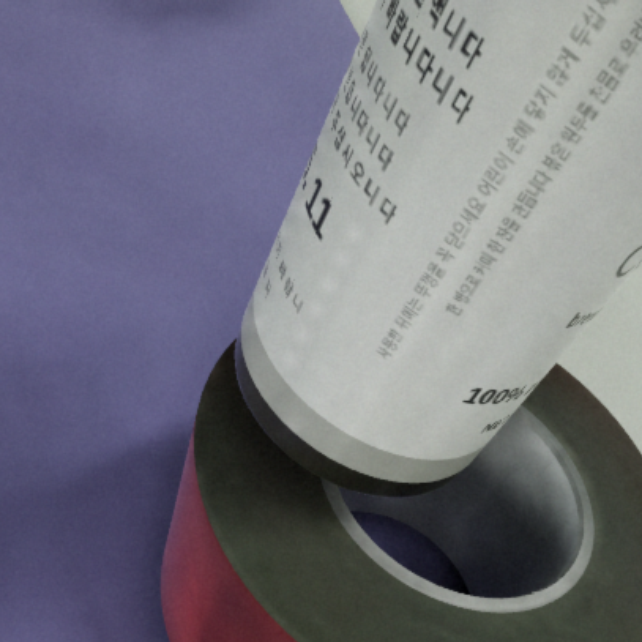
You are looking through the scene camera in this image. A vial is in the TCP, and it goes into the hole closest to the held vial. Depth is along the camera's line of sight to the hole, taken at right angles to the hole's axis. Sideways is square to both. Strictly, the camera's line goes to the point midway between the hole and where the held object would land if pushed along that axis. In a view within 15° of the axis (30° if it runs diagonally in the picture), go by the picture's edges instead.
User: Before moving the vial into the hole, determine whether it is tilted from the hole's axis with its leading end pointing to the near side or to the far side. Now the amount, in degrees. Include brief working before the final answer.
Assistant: Leading end at [355, 399]
30 mm back along its center line: [536, 109]
If it were straight, that would be at [502, 93]
The difference has a component of 7.5 px to the far side
At about 6.59 px/mm, that's 7.5 / 6.59 = 1.1 mm
Its top leans asin(1.1 / 30) = 2° that way, so its leading end points to the near side
So: near side, 2°
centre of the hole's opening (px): [463, 477]
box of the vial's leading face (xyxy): [230, 303, 464, 505]
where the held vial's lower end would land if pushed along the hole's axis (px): [344, 420]
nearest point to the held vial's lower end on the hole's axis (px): [477, 458]
